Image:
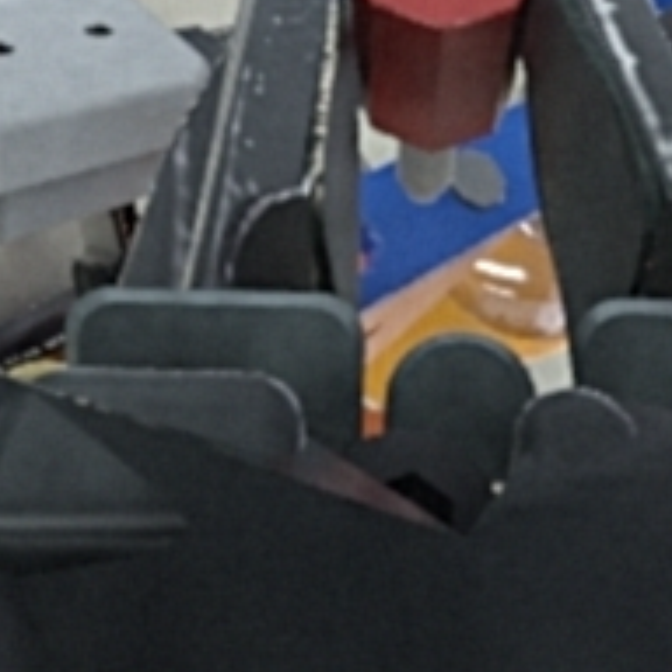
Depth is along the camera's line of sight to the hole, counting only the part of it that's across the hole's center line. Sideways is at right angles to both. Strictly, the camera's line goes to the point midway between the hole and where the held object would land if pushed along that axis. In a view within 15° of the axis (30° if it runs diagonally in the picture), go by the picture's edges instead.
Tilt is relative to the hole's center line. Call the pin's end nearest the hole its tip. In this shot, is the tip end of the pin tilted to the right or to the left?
It's tilted to the right.
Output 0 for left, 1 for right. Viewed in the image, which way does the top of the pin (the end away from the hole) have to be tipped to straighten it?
1
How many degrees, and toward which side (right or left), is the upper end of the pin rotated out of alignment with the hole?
19° to the left
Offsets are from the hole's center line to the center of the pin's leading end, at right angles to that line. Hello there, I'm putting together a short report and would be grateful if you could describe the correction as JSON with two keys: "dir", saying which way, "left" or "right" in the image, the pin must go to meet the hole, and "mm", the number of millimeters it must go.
{"dir": "left", "mm": 2.3}
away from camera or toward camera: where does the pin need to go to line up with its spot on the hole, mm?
away from camera, 2.8 mm
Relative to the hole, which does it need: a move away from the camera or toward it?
away
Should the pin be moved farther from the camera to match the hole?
Yes
